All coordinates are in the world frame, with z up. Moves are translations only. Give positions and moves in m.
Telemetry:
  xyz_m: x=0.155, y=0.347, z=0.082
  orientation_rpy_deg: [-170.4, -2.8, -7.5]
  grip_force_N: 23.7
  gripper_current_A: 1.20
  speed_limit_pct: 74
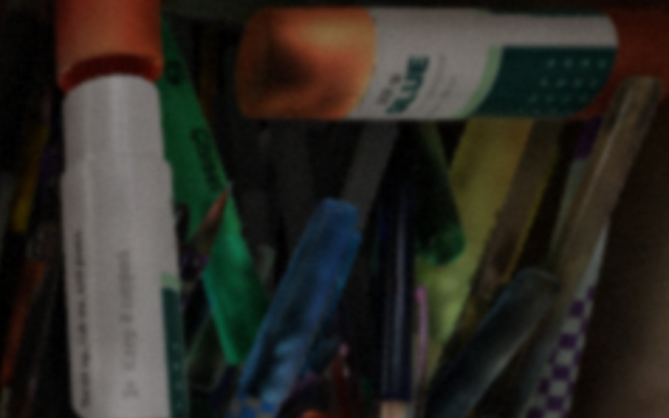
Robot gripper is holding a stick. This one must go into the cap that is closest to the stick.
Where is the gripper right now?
x=0.155, y=0.347, z=0.082
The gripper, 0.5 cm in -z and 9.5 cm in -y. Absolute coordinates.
x=0.155, y=0.252, z=0.077
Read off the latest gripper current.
1.20 A
